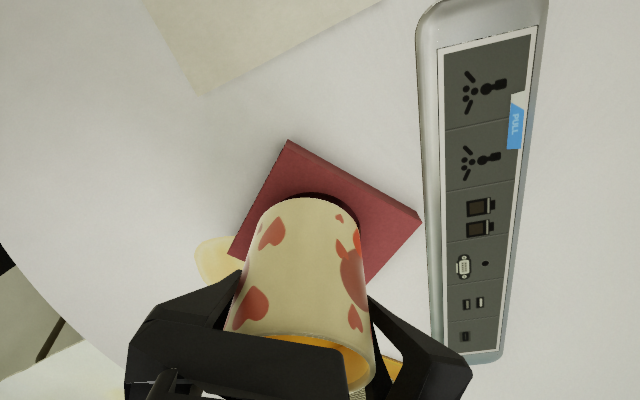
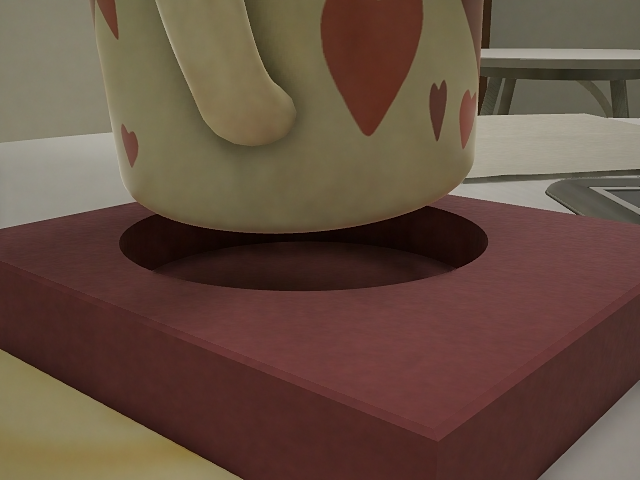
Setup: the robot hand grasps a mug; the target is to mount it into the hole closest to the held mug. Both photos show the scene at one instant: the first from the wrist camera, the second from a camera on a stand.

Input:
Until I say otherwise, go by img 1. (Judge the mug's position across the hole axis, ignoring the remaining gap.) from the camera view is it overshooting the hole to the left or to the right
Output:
to the left
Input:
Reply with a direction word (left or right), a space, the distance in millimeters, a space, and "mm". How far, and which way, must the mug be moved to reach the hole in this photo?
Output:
right 4 mm
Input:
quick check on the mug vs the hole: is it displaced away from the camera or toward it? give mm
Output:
toward the camera, 8 mm
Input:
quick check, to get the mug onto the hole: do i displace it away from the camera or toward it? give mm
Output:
away from the camera, 8 mm
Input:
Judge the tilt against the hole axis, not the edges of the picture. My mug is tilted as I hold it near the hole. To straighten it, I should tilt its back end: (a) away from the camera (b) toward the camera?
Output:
b
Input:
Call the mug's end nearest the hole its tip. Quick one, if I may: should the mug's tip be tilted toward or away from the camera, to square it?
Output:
Away
